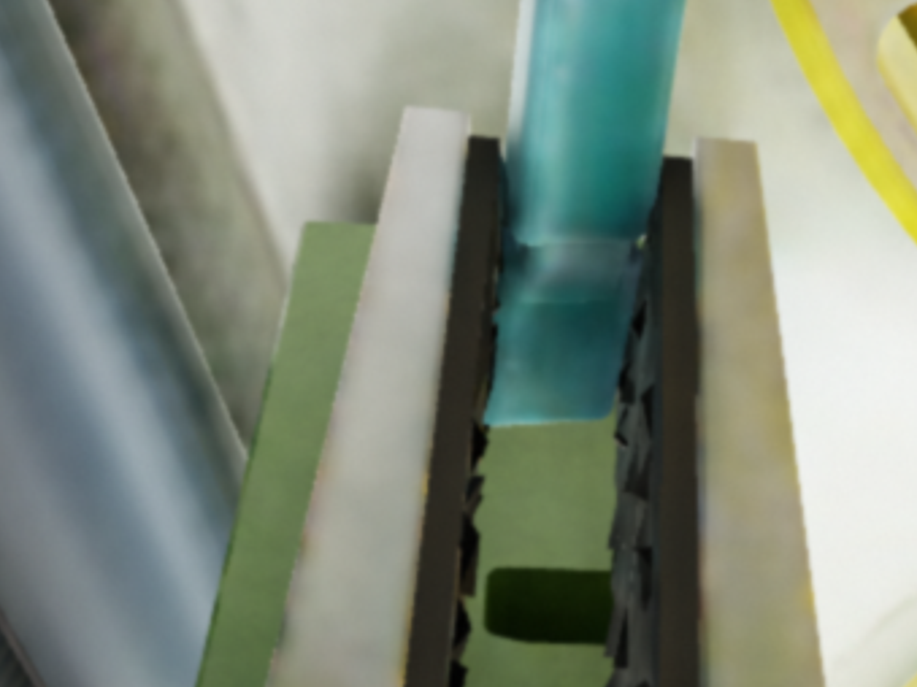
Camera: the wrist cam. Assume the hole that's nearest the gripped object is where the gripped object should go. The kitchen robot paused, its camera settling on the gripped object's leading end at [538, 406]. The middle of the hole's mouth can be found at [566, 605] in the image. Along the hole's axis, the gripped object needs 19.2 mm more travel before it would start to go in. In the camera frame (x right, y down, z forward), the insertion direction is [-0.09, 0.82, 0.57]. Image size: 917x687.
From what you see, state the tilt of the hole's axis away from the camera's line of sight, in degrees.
44.5 degrees
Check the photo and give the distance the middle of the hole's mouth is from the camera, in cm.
15.0 cm
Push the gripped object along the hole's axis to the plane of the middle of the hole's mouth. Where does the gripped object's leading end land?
[527, 605]
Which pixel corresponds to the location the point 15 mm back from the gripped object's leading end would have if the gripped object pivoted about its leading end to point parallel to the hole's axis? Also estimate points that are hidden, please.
[548, 226]
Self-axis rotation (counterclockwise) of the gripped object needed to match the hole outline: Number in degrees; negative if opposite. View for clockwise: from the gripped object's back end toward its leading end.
-12.2
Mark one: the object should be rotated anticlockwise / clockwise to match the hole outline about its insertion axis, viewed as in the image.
clockwise
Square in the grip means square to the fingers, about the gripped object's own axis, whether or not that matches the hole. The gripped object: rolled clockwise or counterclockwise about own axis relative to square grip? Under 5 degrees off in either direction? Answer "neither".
Counterclockwise
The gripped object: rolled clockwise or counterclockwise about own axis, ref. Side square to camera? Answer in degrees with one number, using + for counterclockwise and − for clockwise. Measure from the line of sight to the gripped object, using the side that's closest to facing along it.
15.3
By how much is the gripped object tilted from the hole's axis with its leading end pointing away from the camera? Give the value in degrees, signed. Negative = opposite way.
-0.6
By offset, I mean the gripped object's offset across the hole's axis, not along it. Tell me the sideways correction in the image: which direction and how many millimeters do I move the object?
Right, 2.9 mm
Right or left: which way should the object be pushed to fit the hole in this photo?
It should be pushed to the right.
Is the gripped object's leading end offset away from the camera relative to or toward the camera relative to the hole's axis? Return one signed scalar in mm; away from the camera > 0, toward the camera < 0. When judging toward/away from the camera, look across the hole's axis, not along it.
-0.1
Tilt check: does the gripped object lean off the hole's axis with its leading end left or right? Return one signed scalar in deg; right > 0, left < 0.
-3.5
